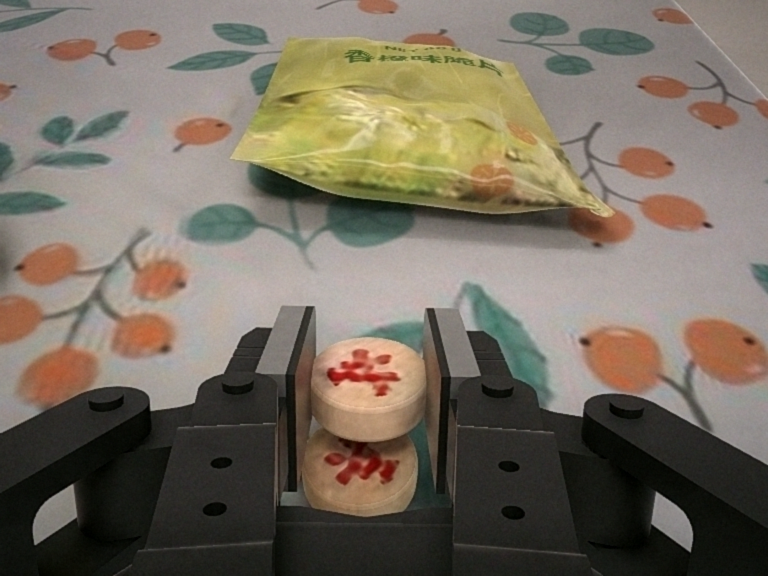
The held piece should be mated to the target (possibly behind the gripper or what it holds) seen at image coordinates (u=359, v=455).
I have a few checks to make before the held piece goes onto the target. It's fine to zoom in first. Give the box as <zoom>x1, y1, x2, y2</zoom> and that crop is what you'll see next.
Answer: <zoom>210, 296, 490, 576</zoom>
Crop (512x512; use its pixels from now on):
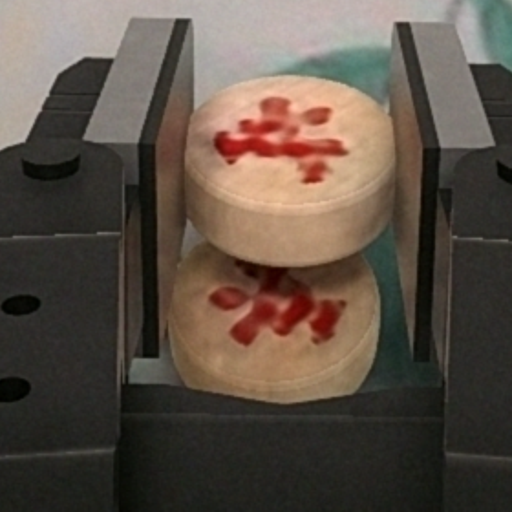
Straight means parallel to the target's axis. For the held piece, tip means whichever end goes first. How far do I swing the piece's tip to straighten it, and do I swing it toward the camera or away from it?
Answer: 9°, away from the camera
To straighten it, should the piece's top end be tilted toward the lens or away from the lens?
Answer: Toward the lens, 9 degrees.
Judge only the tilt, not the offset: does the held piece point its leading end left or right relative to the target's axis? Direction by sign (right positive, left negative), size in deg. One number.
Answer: 0
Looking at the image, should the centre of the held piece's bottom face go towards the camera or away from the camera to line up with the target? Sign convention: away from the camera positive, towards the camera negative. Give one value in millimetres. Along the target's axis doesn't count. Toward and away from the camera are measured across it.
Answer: -5.5
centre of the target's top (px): (273,291)
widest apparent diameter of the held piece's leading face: 215 px
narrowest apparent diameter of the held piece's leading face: 138 px
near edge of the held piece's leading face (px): (291,273)
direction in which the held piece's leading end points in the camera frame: [-0.02, 0.86, 0.51]
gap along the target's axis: 9.6 mm
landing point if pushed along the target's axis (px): (290,253)
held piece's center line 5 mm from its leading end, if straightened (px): (290,169)
